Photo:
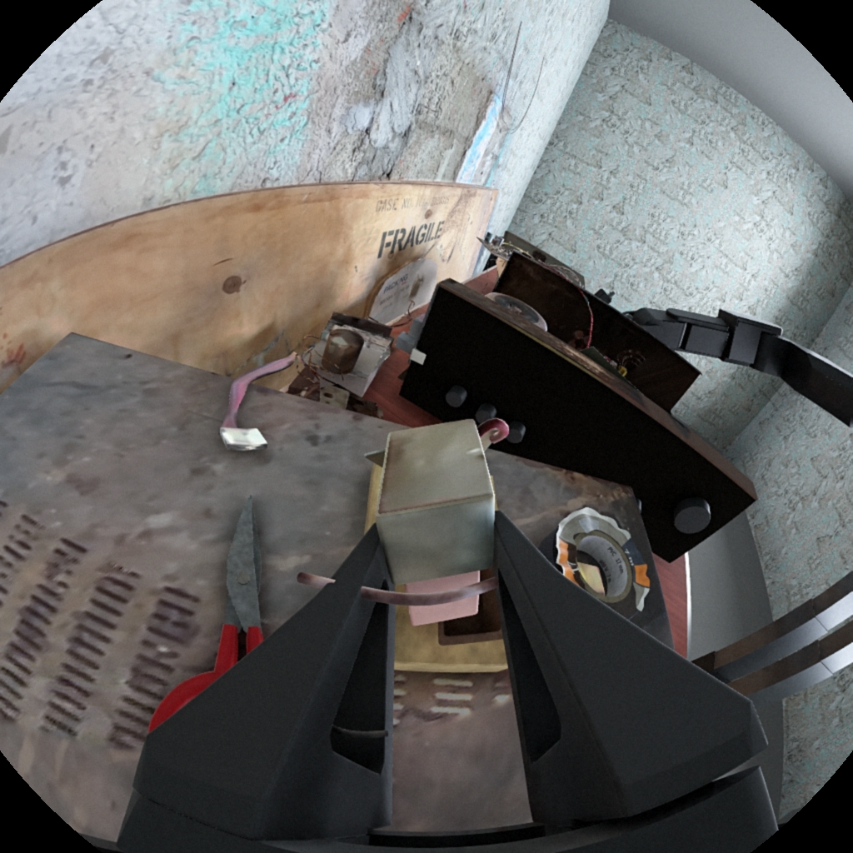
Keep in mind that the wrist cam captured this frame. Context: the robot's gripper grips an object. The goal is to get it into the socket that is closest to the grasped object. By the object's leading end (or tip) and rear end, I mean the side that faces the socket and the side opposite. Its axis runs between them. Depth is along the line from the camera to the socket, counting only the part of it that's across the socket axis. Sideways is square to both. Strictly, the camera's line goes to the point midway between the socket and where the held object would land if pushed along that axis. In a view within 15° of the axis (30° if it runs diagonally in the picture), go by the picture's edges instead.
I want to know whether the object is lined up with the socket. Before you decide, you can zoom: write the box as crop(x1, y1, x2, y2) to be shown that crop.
crop(240, 380, 640, 780)
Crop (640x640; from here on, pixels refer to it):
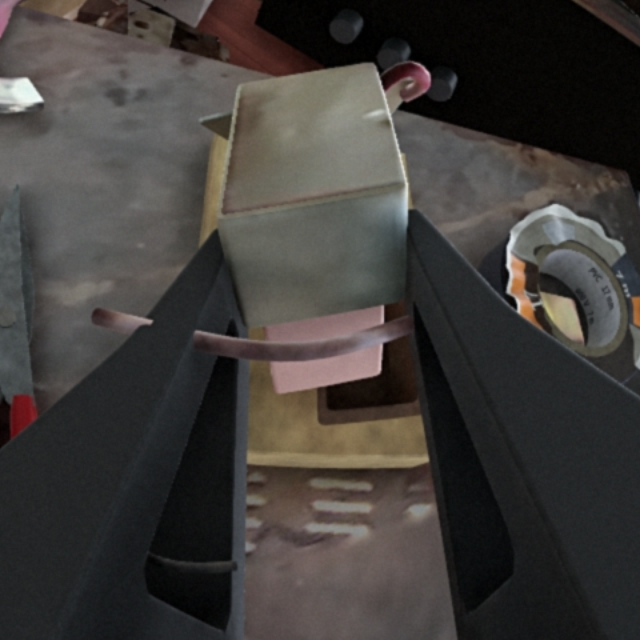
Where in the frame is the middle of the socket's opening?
(369, 333)
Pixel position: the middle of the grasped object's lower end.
(325, 317)
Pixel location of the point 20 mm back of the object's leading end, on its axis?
(316, 254)
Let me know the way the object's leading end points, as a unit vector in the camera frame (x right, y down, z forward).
[0.12, 0.88, 0.47]
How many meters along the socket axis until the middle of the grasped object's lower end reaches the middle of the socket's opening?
0.0098 m
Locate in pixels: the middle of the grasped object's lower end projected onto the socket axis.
(388, 318)
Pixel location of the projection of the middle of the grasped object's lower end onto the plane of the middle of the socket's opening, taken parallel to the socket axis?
(309, 333)
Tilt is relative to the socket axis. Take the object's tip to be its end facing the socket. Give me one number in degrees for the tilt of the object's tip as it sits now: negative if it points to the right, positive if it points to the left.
-29°
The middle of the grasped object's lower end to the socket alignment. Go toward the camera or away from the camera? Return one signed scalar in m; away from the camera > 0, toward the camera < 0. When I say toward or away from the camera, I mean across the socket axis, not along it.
+0.0119
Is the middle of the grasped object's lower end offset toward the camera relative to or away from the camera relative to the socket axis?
Toward
